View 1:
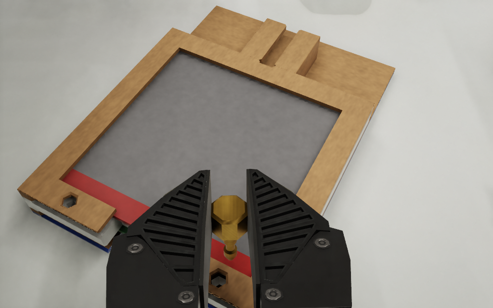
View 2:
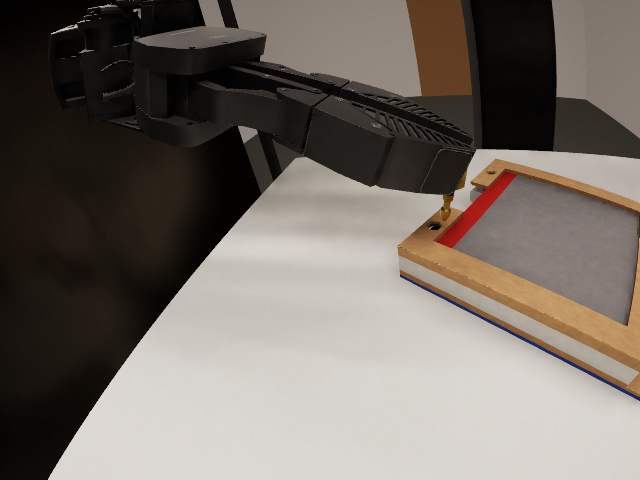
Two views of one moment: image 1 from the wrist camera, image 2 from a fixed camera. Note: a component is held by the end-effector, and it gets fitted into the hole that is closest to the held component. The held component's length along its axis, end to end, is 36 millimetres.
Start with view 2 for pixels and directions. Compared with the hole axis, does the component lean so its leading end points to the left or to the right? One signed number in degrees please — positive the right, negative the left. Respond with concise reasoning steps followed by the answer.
Leading end at [444, 220]
10 mm back along its center line: [446, 205]
If it were straight, that would be at [443, 205]
The difference has a component of 2.8 px to the right
At about 1.75 px/mm, that's 2.8 / 1.75 = 1.6 mm
Its tail end leans asin(1.6 / 10) = 9° that way, so its leading end points to the left
Answer: -9

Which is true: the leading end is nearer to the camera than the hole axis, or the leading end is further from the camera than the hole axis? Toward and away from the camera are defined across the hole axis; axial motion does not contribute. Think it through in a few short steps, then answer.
View 2: leading end at [444, 220], hole at [434, 225]
View 1: leading end at [230, 258], hole at [218, 278]
Let g be the gap along the axis, d the offset away from view 2's camera, and s the offset to the right in view 2
s ≈ 5.8 mm
In view 2 it looks 3.2 mm out along the axis: 0.82 g + 0.57 d - 0.01 s = 3.2
In view 1 it looks 6.3 mm across the axis (right is positive): -1.0 d + 0.04 s = 6.3
Solving: g = 8.2 mm, d = -6.1 mm
Answer: Nearer

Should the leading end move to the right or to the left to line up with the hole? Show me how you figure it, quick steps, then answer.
Leading end at [444, 220], hole at [434, 225]
Gap along the axis ≈ 8.2 mm
Pushed straight in, it lands at [444, 231]
Its miss has a component of 9.5 px to the right
Scale that way ≈ 1.63 px/mm
Offset = 9.5 / 1.63 = 5.8 mm
Answer: Left

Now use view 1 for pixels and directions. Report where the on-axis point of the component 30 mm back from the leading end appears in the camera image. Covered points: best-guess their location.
[229, 217]

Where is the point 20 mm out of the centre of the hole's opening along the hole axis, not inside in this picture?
[216, 260]

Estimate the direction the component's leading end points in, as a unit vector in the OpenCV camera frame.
[-0.01, 0.71, 0.70]

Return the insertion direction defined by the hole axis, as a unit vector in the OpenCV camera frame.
[-0.01, 0.59, 0.81]

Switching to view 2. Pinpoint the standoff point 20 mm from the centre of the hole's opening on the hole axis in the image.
[433, 197]

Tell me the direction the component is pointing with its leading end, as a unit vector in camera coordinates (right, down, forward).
[0.07, 0.78, 0.62]

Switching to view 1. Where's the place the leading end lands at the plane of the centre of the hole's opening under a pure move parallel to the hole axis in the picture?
[230, 265]

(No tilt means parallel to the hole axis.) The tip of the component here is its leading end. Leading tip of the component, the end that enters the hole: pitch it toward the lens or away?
Away

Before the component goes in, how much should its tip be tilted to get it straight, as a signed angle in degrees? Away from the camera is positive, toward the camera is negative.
+9°
